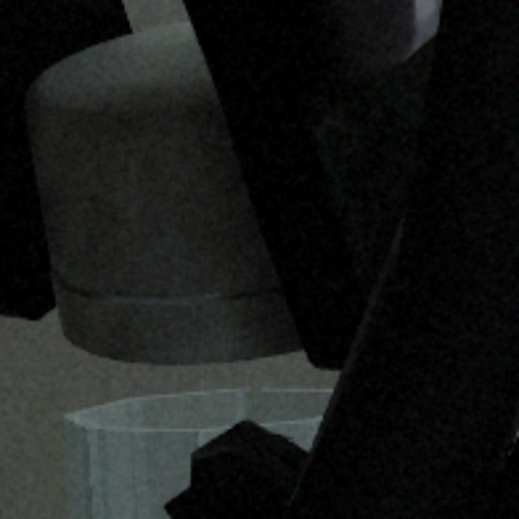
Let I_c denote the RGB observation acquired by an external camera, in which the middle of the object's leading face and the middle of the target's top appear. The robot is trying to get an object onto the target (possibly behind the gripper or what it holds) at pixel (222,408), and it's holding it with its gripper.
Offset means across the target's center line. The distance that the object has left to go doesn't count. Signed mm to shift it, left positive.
3.0 mm

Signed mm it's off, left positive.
-3.0 mm

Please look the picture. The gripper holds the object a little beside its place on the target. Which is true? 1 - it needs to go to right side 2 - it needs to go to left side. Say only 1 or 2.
2

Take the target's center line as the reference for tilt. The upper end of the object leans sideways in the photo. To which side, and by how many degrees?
Left, 6°

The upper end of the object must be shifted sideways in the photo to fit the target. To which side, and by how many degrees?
Right, 6°

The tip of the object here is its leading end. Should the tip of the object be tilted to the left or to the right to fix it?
The tip should be tilted to the left.

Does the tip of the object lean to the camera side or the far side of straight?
It leans to the far side, by 12°.

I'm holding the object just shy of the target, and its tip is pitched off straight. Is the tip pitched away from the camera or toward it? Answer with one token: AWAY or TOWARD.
AWAY
